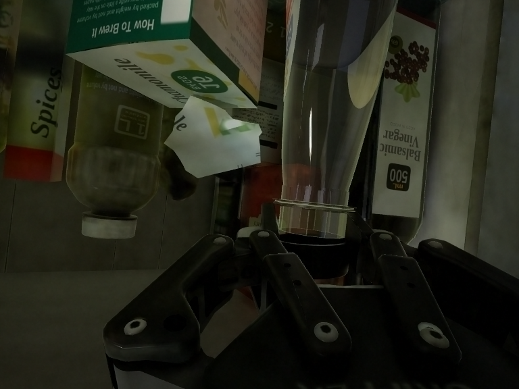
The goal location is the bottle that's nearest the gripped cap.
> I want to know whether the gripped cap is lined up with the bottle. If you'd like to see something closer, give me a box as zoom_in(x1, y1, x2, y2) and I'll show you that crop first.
zoom_in(260, 180, 380, 300)
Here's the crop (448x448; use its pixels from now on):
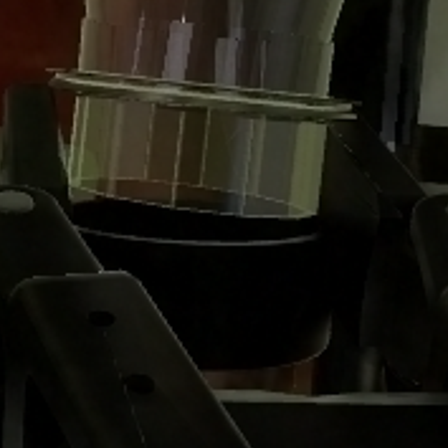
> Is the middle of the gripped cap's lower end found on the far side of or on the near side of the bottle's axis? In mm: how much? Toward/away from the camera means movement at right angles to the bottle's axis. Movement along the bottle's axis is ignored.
Unclear from this view: somewhere between 13.0 mm to the near side and 2.0 mm to the far side. I'd look again from closer, or from another side.
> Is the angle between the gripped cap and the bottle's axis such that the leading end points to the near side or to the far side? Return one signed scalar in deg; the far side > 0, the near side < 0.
-2
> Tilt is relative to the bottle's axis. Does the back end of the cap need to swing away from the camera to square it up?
No
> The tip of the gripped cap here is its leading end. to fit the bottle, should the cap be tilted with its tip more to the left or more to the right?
right
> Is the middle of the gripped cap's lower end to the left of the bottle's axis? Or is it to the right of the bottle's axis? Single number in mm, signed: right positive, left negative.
0.2
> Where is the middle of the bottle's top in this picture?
(187, 195)
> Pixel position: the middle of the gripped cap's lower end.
(186, 217)
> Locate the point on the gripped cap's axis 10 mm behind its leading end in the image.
(184, 288)
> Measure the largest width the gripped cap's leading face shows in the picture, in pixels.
295
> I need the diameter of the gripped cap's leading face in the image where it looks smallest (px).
46
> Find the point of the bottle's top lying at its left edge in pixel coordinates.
(65, 179)
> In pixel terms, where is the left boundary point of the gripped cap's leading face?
(42, 209)
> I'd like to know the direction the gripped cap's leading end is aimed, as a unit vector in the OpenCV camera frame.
[0.03, -1.00, -0.01]
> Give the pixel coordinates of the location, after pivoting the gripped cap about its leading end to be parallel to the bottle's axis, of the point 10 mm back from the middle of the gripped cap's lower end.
(178, 288)
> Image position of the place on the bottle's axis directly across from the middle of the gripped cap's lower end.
(185, 216)
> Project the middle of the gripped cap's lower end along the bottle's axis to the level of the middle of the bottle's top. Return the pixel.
(188, 196)
